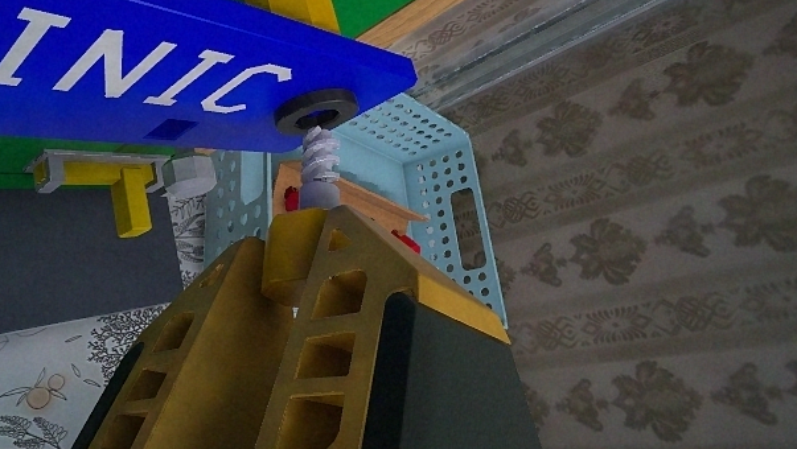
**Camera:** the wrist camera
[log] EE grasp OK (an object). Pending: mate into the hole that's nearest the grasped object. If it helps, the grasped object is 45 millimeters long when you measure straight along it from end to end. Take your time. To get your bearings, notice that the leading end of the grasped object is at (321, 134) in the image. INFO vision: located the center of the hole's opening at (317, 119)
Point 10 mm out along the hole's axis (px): (326, 152)
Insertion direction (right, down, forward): [-0.23, -0.94, 0.25]
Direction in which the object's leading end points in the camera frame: [0.04, -0.87, 0.50]
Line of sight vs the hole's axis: 71°
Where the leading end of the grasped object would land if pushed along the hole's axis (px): (316, 116)

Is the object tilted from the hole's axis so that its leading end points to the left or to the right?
Right

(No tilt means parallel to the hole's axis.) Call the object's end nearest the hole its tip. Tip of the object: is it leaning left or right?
Right.

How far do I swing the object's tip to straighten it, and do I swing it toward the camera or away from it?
17°, toward the camera

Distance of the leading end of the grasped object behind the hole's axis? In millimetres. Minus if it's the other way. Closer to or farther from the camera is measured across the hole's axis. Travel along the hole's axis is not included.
-3.0

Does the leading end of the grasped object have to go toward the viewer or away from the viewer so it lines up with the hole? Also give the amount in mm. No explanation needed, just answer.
Away, 3.0 mm
